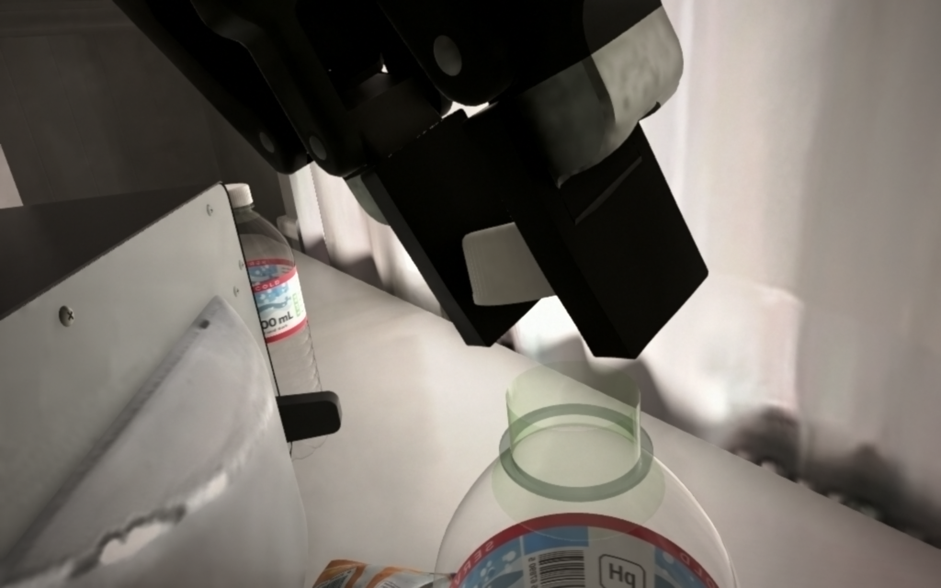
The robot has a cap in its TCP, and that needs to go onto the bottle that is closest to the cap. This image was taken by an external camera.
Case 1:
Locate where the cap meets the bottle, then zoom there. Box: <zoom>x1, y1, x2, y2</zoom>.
<zoom>410, 148, 850, 588</zoom>
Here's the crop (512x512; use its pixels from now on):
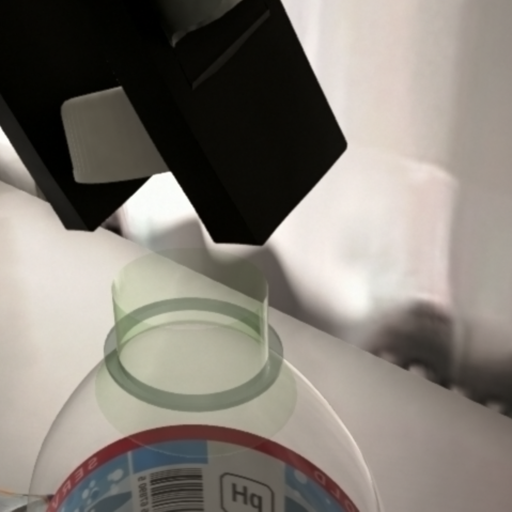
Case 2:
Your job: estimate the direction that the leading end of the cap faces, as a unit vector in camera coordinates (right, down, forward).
[0.23, 0.97, 0.11]
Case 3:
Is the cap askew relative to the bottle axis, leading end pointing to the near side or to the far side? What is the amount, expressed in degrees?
Near side, 13°
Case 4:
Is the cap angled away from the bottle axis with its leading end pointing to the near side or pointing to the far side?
Near side
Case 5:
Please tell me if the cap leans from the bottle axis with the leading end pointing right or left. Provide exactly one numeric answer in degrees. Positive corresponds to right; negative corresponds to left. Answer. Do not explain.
+9
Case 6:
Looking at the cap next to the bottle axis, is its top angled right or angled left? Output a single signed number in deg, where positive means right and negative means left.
-9
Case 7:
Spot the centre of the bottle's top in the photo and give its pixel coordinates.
(191,343)
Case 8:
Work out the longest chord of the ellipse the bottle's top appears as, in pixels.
179 px
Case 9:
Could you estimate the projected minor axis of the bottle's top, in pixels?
107 px
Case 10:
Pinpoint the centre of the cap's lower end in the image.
(169,157)
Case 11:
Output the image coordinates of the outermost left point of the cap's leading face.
(76,177)
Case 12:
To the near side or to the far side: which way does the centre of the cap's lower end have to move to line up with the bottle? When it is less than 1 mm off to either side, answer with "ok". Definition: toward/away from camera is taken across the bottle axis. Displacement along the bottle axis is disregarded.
Far side
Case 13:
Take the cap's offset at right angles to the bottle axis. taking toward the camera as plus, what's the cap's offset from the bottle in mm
+1.5 mm
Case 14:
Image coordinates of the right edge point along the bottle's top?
(282,343)
